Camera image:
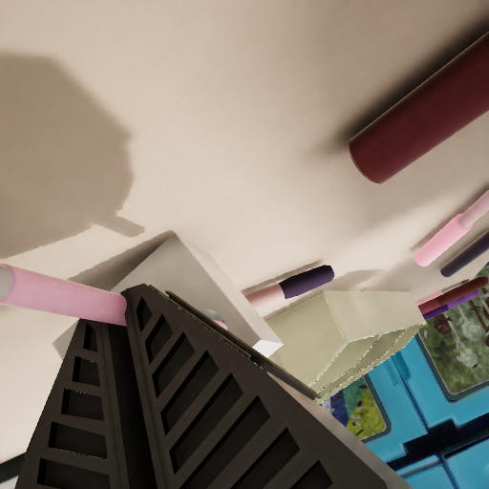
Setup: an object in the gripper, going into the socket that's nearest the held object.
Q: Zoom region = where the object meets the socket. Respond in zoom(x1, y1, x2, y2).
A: zoom(150, 250, 290, 390)
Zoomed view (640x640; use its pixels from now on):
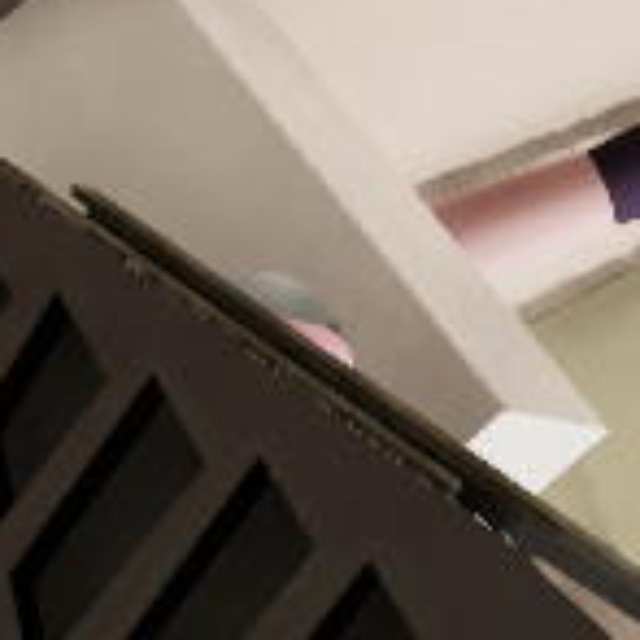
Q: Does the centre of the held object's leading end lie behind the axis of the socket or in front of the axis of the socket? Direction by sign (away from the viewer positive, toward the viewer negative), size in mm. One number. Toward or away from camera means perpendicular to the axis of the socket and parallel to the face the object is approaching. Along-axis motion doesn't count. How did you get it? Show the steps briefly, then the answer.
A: Leading end at [316, 374], socket at [262, 357]
Gap along the axis ≈ 5.9 mm
Pushed straight in, it lands at [351, 380]
Its miss has a component of 91.4 px toward the viewer
Scale that way ≈ 19.03 px/mm
Offset = 91.4 / 19.03 = 4.8 mm
Answer: -4.8
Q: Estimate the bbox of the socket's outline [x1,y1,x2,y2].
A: [184, 273, 342, 442]
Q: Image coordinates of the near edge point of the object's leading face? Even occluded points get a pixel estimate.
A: [358, 382]
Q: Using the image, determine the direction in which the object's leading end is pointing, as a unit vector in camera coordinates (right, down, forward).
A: [0.34, 0.24, 0.91]
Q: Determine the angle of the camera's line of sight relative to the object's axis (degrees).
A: 23°
